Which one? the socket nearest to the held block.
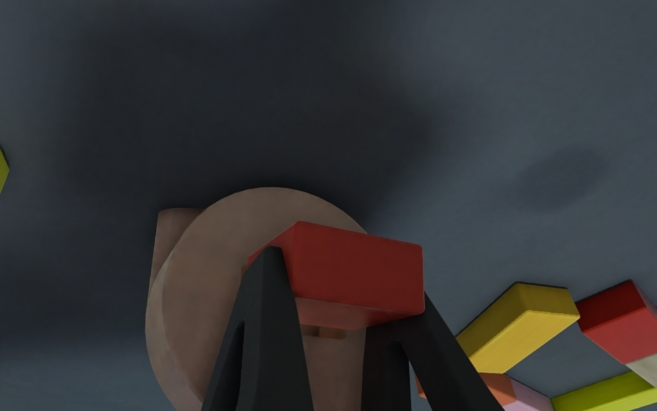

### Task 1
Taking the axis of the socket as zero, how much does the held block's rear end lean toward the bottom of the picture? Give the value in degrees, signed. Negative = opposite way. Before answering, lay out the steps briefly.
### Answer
Leading end at (302,293)
30 mm back along its center line: (363,267)
If it were straight, that would be at (363,252)
The difference has a component of 14.5 px toward the bottom of the picture
At about 4.67 px/mm, that's 14.5 / 4.67 = 3.1 mm
Its rear end leans asin(3.1 / 30) = 6° that way, so its leading end points toward the top of the picture
=> 6

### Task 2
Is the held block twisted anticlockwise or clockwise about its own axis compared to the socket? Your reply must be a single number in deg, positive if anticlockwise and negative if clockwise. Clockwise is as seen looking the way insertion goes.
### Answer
1

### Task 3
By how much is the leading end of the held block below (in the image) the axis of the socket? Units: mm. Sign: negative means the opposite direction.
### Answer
3.4

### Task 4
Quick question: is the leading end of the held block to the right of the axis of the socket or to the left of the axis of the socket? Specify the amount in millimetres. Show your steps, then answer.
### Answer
Leading end at (302,293), socket at (295,302)
Gap along the axis ≈ 17.8 mm
Pushed straight in, it lands at (275,311)
Its miss has a component of 19.2 px to the left
Scale that way ≈ 3.37 px/mm
Offset = 19.2 / 3.37 = 5.7 mm
=> 5.7 mm left

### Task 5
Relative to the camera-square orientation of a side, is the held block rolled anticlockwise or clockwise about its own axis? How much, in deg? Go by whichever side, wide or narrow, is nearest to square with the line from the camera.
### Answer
28° clockwise
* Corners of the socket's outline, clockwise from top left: (241,263), (346,281), (346,340), (236,326)
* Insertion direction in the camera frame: [-0.45, 0.41, 0.79]
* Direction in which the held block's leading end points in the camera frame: [-0.45, 0.31, 0.84]
